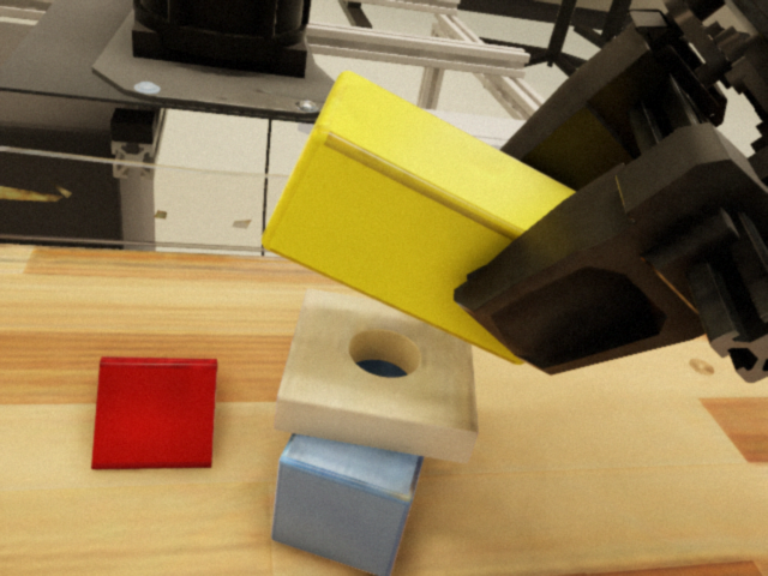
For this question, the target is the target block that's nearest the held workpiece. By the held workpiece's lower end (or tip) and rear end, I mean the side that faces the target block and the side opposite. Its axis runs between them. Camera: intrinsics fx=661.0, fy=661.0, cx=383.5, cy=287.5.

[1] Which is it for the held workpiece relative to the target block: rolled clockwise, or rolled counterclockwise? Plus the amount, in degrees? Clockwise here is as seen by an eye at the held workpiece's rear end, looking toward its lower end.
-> Clockwise, 1 deg
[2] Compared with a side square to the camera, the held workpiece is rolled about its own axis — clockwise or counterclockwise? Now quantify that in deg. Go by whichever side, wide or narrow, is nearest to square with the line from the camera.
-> Counterclockwise, 16 deg
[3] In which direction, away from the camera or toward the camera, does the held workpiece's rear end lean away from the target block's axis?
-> Toward
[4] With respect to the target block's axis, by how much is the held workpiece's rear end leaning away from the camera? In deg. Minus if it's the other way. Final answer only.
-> -6
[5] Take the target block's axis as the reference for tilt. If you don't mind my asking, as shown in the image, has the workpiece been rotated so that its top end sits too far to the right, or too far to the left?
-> Its top end sits 18° too far to the right.
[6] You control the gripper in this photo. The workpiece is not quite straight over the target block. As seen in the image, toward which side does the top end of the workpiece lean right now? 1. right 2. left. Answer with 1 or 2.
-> 1
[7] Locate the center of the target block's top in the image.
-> (384, 351)
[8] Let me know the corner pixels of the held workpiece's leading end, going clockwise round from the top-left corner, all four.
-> (290, 174), (517, 285), (520, 371), (256, 249)
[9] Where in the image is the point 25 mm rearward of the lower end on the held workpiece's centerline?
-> (461, 184)
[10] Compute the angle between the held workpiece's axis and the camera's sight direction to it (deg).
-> 54 deg
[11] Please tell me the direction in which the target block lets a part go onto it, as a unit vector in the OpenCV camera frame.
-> [-0.17, 0.81, 0.55]
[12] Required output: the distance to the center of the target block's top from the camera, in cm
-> 15.8 cm
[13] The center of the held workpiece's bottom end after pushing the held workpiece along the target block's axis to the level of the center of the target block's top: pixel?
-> (383, 352)
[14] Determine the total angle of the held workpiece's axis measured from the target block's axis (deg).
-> 19 deg
